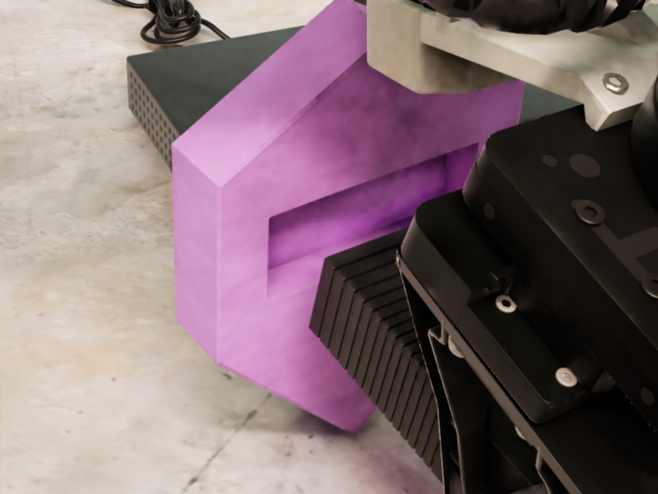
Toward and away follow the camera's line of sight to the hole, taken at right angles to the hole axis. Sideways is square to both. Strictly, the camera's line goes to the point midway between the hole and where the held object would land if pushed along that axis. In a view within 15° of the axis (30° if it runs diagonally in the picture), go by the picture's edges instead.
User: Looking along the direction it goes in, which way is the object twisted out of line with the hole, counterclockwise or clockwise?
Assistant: It's twisted 2° clockwise out of line.
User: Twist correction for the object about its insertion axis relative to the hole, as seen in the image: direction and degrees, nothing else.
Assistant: counterclockwise 2°
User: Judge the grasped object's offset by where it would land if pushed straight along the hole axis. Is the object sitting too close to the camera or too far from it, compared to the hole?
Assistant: Too far
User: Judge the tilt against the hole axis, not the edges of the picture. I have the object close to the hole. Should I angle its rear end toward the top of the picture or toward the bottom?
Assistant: Top
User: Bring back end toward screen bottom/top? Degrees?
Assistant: Toward screen top, 5°
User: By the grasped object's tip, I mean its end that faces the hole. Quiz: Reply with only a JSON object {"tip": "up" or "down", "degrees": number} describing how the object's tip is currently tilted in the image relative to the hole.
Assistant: {"tip": "up", "degrees": 5}
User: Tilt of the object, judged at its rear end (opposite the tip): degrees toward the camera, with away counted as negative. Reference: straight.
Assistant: -7°
